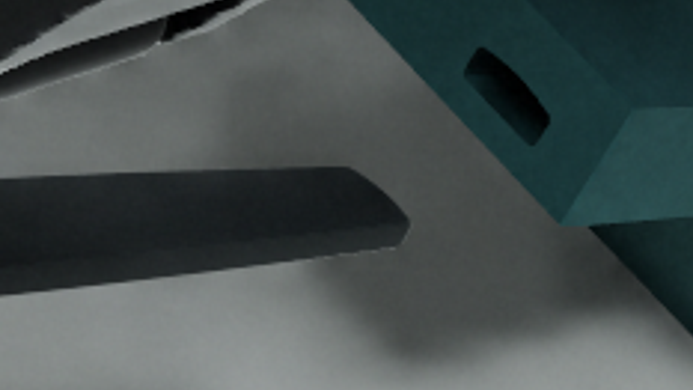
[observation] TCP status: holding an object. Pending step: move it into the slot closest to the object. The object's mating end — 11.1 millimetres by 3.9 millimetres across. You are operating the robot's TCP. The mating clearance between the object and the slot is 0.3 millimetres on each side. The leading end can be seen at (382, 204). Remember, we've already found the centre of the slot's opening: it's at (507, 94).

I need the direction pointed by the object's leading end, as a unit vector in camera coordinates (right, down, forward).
[0.59, 0.00, 0.81]
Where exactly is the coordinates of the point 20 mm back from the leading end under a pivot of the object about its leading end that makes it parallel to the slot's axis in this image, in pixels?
(227, 216)
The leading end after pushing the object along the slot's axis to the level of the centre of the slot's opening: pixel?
(520, 194)
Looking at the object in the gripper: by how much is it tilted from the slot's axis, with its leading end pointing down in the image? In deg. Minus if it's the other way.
+0.2
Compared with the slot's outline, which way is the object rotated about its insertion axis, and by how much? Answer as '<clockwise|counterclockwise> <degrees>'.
counterclockwise 6.6
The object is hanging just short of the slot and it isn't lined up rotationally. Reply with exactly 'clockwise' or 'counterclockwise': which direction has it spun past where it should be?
counterclockwise
